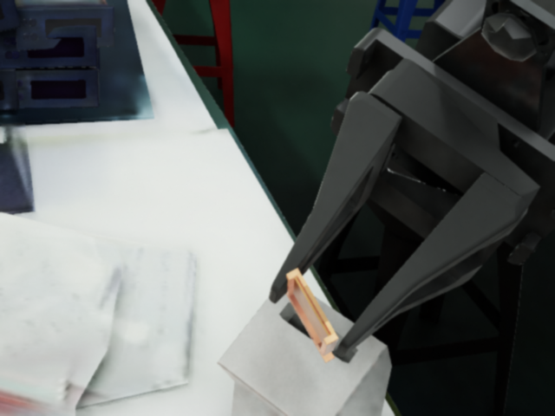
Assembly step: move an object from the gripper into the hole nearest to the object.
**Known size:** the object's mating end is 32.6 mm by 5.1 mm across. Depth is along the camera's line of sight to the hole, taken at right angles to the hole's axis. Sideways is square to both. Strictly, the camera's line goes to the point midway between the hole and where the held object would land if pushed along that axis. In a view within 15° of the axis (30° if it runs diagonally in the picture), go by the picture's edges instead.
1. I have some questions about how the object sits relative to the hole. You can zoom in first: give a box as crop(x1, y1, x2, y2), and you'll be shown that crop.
crop(240, 266, 390, 416)
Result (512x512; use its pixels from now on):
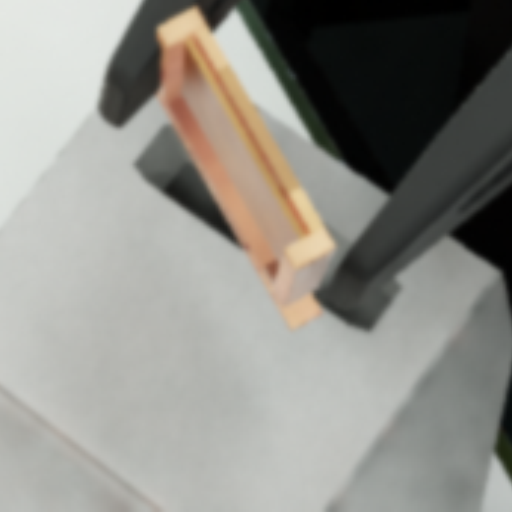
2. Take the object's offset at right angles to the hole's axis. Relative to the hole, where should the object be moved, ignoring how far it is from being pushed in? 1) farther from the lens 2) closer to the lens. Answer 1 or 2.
1
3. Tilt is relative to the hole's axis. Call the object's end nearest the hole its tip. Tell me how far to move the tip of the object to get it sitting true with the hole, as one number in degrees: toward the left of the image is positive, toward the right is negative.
-6°
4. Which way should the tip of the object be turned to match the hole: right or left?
Right
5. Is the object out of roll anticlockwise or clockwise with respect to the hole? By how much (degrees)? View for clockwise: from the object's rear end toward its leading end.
23° clockwise
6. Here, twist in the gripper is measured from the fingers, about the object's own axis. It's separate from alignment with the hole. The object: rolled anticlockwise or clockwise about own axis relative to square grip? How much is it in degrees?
22° clockwise
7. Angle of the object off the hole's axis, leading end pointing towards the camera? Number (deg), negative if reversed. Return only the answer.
-11
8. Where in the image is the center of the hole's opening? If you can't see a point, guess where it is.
(265, 223)
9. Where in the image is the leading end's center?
(234, 197)
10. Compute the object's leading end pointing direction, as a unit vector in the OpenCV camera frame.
[0.00, 0.31, 0.95]
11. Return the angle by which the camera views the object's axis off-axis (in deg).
10
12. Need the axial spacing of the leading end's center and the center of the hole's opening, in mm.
16
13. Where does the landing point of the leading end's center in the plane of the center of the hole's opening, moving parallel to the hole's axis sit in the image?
(254, 239)
